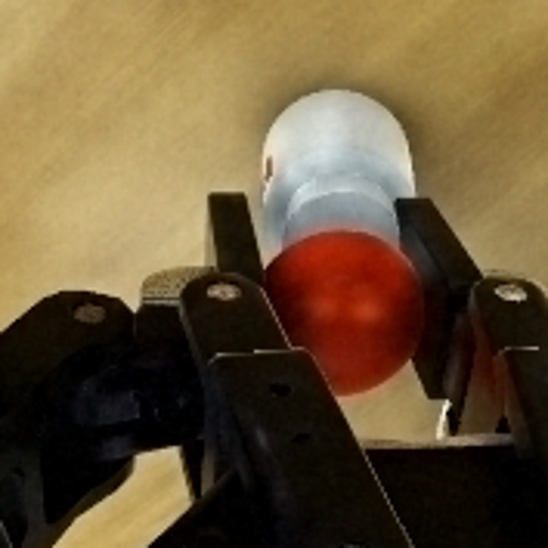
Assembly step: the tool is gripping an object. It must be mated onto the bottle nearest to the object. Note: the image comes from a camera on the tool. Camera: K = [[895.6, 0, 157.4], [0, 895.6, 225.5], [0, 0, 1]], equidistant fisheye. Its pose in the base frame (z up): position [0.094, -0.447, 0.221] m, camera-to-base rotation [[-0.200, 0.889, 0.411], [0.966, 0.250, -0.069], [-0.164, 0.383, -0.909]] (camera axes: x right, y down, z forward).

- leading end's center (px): (335, 307)
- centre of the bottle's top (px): (341, 248)
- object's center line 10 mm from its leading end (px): (345, 338)
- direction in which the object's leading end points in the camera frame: [0.00, -0.42, 0.91]
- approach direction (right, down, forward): [0.16, -0.38, 0.91]
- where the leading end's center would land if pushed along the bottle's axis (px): (334, 272)
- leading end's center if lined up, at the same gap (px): (343, 280)
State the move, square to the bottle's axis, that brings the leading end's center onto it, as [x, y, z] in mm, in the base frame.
[-5.1, -0.1, 0.0]
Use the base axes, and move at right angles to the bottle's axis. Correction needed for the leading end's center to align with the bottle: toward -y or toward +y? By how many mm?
-y, 0.1 mm
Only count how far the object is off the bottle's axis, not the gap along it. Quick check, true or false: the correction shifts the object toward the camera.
True
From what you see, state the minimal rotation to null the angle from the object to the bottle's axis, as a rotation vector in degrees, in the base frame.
[10, 0, 0]
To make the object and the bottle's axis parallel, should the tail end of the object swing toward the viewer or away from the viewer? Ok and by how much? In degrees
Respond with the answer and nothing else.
toward, 3 degrees
